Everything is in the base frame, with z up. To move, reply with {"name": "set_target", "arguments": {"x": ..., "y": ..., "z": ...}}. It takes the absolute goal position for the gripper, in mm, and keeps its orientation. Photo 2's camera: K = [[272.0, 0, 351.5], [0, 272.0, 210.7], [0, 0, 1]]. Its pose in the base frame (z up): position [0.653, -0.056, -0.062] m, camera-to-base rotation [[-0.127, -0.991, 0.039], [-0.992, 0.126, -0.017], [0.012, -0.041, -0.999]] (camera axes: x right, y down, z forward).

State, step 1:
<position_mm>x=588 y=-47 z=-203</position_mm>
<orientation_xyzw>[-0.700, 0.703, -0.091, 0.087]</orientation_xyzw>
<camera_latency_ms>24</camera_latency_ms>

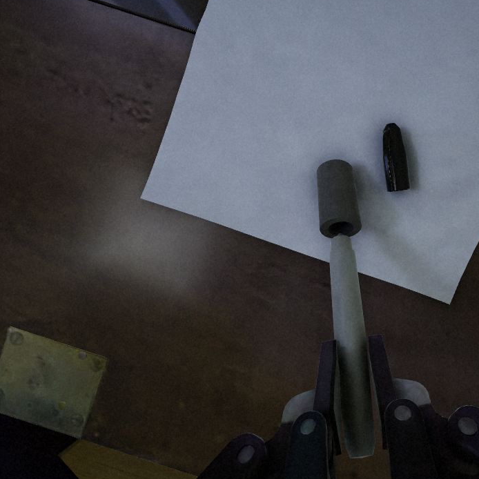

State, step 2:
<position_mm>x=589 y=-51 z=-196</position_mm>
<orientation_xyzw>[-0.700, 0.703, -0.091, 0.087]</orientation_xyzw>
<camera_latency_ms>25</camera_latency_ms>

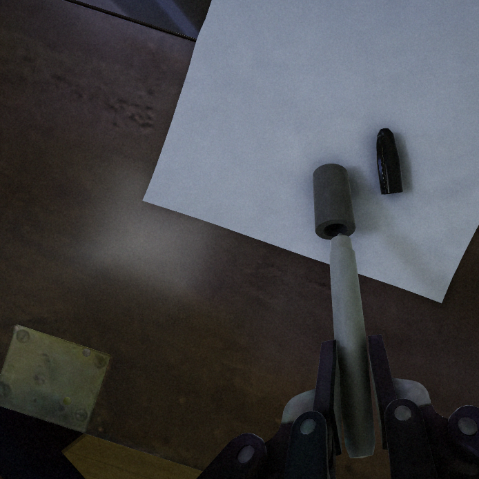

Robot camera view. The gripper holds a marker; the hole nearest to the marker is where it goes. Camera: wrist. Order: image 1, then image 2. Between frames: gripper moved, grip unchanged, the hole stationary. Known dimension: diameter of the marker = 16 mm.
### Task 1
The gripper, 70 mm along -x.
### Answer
{"name": "set_target", "arguments": {"x": 519, "y": -51, "z": -196}}
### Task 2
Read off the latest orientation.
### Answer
[-0.700, 0.703, -0.091, 0.087]
